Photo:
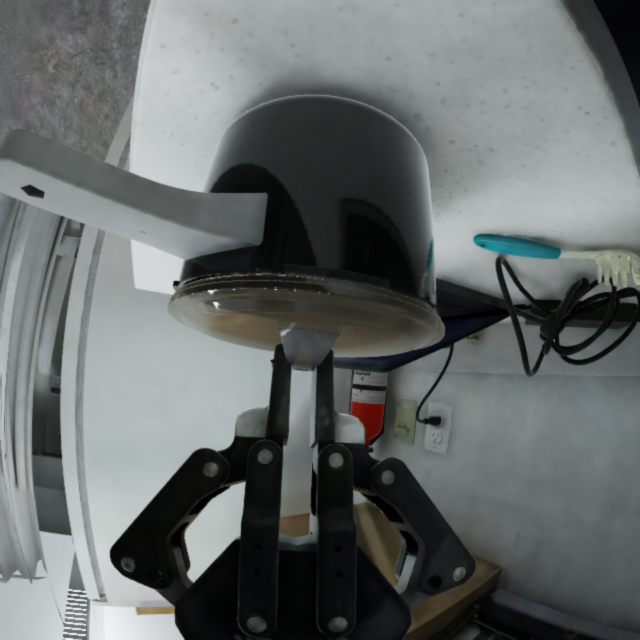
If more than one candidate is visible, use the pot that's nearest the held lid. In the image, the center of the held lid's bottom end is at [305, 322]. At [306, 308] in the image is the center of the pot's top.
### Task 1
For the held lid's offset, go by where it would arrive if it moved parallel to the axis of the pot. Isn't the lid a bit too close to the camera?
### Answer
Yes
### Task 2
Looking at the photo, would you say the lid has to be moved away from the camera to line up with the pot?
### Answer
Yes
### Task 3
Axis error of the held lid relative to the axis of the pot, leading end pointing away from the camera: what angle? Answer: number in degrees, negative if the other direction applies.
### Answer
5.7
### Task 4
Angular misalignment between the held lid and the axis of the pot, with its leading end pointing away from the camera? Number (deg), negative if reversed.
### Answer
5.7
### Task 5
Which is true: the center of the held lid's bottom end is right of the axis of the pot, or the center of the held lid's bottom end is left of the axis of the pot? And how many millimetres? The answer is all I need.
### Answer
0 mm
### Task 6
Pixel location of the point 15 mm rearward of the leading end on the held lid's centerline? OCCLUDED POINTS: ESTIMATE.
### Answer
[302, 357]
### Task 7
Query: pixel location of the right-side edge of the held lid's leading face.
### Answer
[430, 333]
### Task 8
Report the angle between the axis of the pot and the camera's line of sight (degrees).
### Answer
80.6°
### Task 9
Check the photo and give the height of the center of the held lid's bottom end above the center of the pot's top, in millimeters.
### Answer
7 mm
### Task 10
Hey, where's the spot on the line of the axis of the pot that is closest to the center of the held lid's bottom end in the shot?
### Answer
[304, 324]
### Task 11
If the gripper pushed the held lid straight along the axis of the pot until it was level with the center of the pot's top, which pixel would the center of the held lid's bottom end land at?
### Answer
[307, 305]
